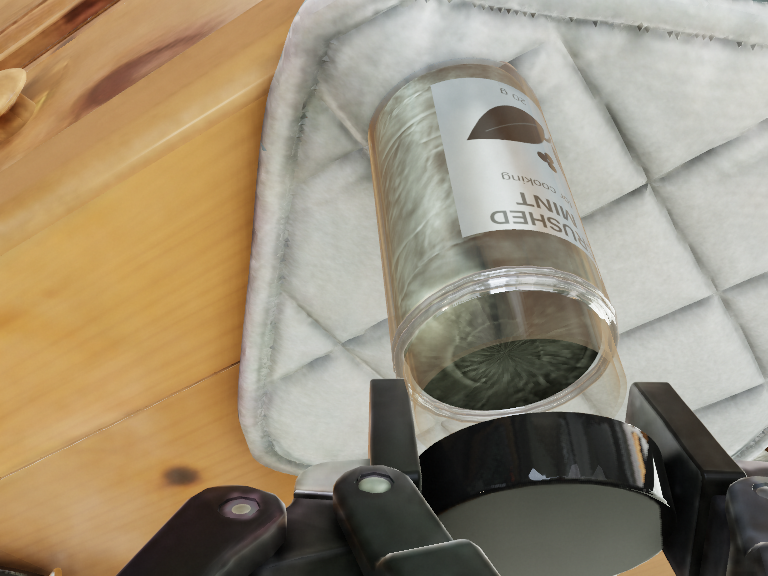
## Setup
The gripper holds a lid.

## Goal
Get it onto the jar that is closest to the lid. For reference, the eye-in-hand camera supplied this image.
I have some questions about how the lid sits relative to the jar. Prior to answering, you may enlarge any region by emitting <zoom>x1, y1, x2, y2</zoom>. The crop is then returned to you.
<zoom>280, 166, 690, 576</zoom>
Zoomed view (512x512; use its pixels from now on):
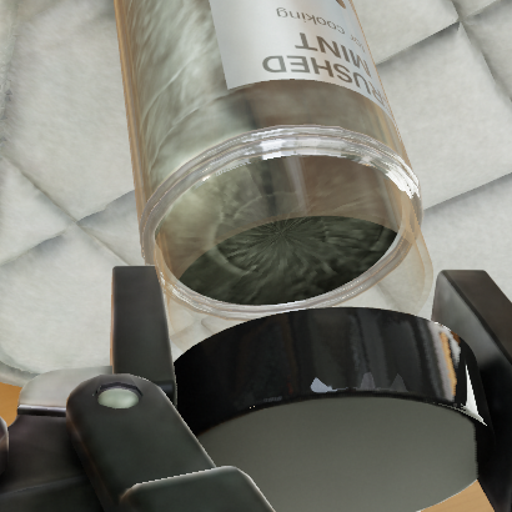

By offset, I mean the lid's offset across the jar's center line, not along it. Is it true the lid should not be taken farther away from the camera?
Yes

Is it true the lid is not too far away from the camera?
No

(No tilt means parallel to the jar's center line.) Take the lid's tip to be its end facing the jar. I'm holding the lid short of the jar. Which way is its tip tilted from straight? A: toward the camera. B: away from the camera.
A

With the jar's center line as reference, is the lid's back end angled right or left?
Left

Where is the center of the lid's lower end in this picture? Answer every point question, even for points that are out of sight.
[315, 388]

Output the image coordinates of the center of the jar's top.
[296, 300]

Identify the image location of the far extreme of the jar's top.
[312, 371]

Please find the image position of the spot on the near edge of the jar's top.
[277, 215]

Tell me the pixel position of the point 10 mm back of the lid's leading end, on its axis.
[325, 454]

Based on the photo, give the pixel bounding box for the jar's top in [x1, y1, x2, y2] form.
[159, 211, 433, 375]

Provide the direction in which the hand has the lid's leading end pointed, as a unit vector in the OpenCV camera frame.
[-0.02, -0.77, 0.64]

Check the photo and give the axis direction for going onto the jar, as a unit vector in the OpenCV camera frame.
[-0.08, -0.72, 0.69]

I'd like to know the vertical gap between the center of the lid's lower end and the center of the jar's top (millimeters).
11.7 mm

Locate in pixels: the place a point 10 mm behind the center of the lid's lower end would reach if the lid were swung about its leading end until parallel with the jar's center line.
[330, 452]

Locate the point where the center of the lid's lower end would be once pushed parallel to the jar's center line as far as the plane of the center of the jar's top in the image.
[300, 321]
